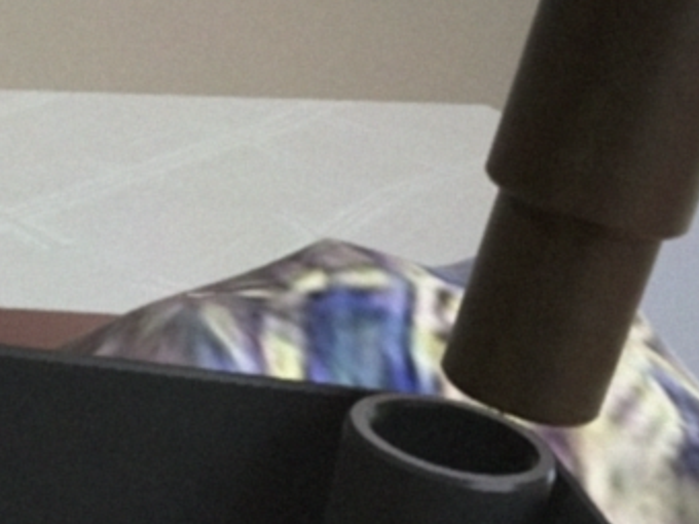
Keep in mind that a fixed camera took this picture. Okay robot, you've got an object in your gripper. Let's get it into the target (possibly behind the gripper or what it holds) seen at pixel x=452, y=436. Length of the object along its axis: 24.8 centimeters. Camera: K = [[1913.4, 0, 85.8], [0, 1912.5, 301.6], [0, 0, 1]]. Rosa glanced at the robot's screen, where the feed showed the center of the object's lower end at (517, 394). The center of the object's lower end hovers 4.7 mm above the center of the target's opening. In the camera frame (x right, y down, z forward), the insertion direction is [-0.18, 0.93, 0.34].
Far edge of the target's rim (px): (460, 408)
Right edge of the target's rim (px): (536, 459)
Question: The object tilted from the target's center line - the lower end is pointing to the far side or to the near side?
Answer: Near side
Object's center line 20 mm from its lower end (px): (596, 167)
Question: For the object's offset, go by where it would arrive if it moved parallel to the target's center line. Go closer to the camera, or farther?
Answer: Closer.
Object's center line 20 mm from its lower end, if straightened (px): (580, 164)
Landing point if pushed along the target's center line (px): (503, 444)
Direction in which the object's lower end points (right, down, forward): [-0.24, 0.92, 0.32]
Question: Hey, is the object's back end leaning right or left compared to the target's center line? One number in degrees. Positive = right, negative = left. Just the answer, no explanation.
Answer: 4
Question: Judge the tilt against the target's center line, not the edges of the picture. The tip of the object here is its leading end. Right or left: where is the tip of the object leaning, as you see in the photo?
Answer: left
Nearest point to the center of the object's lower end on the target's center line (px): (465, 385)
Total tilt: 4 deg
